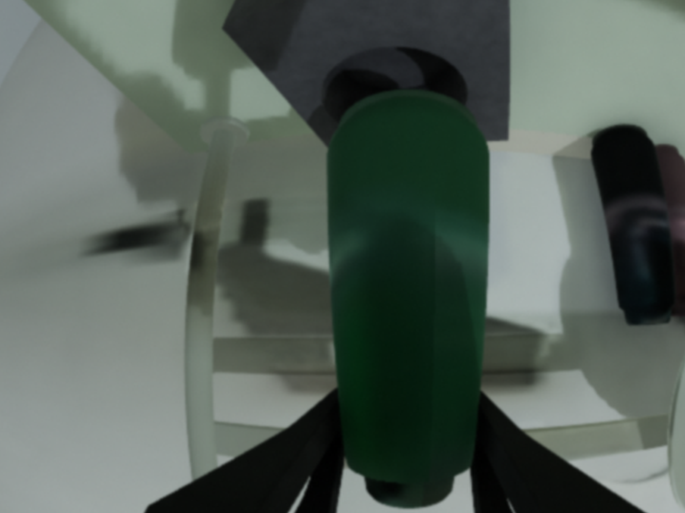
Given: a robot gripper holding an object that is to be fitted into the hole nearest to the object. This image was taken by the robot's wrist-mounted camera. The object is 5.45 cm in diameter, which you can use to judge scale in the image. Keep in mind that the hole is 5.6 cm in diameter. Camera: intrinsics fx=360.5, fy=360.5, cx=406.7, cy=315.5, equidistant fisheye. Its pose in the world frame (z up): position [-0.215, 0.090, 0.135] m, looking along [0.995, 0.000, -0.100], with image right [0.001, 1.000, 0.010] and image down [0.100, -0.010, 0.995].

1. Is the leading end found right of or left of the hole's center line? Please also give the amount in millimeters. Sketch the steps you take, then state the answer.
Leading end at (408, 133), hole at (394, 98)
Gap along the axis ≈ 19.5 mm
Pushed straight in, it lands at (407, 92)
Its miss has a component of 13.4 px right
Scale that way ≈ 2.65 px/mm
Offset = 13.4 / 2.65 = 5.1 mm
=> Right, 5.1 mm

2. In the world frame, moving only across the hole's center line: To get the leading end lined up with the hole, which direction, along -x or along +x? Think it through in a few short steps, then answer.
Move right ≈ -5.0 mm, along [0.01, 1.00, 0.00]
Move farther from the camera ≈ 3.4 mm, along [1.00, -0.01, 0.00]
x: -5.0 × 0.01 + 3.4 × 1.0 = 3.4 mm
=> +x

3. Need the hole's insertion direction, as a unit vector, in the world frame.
[0.00, 0.00, -1.00]

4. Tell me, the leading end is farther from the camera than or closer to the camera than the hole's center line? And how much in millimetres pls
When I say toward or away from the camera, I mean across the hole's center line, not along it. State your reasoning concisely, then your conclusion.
Leading end at (408, 133), hole at (394, 98)
Gap along the axis ≈ 19.5 mm
Pushed straight in, it lands at (407, 92)
Its miss has a component of 5.6 px closer to the camera
Scale that way ≈ 1.62 px/mm
Offset = 5.6 / 1.62 = 3.5 mm
=> Closer, 3.5 mm

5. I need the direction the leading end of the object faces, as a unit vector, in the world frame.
[-0.01, 0.01, -1.00]

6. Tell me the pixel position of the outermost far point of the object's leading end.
(407, 165)

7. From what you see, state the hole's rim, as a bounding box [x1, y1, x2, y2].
[321, 47, 468, 137]

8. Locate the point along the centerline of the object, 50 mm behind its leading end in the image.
(408, 269)

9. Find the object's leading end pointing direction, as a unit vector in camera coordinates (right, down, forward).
[0.00, -1.00, 0.09]

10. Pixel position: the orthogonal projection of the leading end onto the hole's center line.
(393, 138)
